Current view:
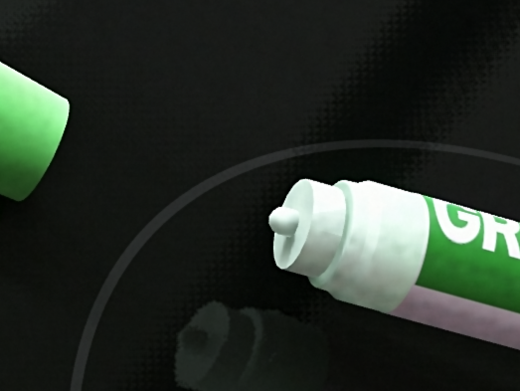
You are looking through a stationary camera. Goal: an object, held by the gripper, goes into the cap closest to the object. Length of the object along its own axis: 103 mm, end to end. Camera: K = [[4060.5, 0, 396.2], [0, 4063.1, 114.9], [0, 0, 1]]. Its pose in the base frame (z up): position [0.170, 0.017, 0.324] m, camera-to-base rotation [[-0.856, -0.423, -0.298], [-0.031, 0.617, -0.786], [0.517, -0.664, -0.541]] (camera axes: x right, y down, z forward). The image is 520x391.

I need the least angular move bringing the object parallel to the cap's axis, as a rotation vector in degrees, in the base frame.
[0, -5, -9]
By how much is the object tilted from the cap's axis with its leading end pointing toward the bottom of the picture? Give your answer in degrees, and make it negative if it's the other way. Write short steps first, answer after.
Leading end at (270, 217)
30 mm back along its center line: (455, 268)
If it were straight, that would be at (448, 303)
The difference has a component of 34.4 px toward the top of the picture
At about 6.86 px/mm, that's 34.4 / 6.86 = 5.0 mm
Its tail end leans asin(5.0 / 30) = 10° that way, so its leading end points toward the bottom of the picture
So: +10
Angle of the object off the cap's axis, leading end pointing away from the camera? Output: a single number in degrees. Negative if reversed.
-4
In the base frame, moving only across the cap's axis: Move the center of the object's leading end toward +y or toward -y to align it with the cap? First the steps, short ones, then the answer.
Move toward the bottom of the picture ≈ 5.5 mm, along [0.00, 0.60, -0.80]
Move further from the camera ≈ -0.8 mm, along [0.00, -0.80, -0.60]
y: 5.5 × 0.6 + -0.8 × -0.8 = 3.9 mm
So: +y
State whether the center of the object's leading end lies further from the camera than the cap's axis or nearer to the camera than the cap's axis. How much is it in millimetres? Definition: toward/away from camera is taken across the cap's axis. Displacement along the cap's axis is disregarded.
Further, 0.8 mm
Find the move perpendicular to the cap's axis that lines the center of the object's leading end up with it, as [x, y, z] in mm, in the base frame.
[0.0, 4.0, -3.9]
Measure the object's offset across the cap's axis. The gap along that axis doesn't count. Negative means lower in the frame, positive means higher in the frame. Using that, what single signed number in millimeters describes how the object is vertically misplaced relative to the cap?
+5.5 mm
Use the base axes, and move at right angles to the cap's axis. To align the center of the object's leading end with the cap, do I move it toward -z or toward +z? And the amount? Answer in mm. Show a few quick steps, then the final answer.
Move toward the bottom of the picture ≈ 5.5 mm, along [0.00, 0.60, -0.80]
Move further from the camera ≈ -0.8 mm, along [0.00, -0.80, -0.60]
z: 5.5 × -0.8 + -0.8 × -0.6 = -3.9 mm
So: -z, 3.9 mm
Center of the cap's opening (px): (42, 150)
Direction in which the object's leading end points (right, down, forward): [-0.89, -0.26, -0.37]
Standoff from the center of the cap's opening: 34.6 mm
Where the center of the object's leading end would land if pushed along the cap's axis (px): (57, 114)
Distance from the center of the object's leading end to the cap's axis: 5.5 mm
